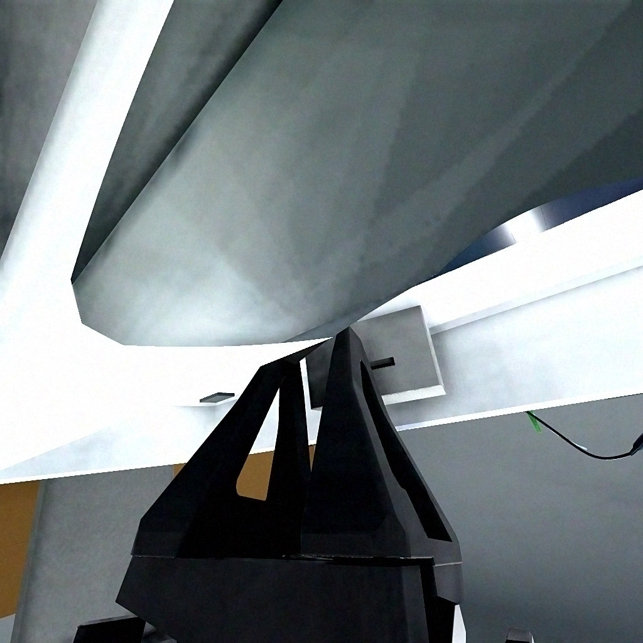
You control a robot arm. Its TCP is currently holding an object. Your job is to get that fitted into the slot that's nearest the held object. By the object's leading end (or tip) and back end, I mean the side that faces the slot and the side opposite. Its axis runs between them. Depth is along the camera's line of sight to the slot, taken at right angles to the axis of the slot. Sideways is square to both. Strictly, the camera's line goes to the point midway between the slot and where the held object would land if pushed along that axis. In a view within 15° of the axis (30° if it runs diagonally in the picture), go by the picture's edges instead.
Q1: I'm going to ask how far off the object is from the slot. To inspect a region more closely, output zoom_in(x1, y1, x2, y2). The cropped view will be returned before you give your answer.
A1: zoom_in(250, 270, 430, 450)
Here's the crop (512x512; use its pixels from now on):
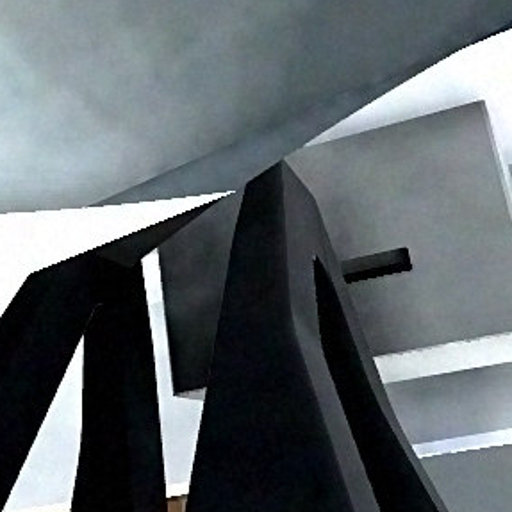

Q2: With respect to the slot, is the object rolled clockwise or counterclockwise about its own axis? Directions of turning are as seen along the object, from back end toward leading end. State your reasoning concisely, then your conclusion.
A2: Across its leading end, its midline runs from (126, 261) to (271, 151)
Matched to the slot, that would run from (117, 230) to (283, 184)
So it's rolled about 23° counterclockwise
Final answer: counterclockwise

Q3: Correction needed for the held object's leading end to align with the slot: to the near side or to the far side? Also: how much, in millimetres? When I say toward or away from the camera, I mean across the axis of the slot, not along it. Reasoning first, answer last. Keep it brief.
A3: Leading end at (197, 207), slot at (315, 278)
Gap along the axis ≈ 11.4 mm
Pushed straight in, it lands at (225, 225)
Its miss has a component of 104.7 px to the far side
Scale that way ≈ 5.96 px/mm
Offset = 104.7 / 5.96 = 17.6 mm
Final answer: 17.6 mm to the near side

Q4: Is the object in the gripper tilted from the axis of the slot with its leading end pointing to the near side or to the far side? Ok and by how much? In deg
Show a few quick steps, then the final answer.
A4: If it were straight, the object would be seen about 28° from end-on
It's seen about 31° from end-on
Its back end leans 31 - 28 = 3° to the far side, so its leading end points to the near side
Final answer: 3° to the near side

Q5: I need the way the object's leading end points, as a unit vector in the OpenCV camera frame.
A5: [0.45, 0.32, 0.84]

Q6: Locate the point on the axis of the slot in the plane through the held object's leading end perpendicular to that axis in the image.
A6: (292, 264)

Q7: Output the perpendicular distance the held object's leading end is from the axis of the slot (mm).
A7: 17.6
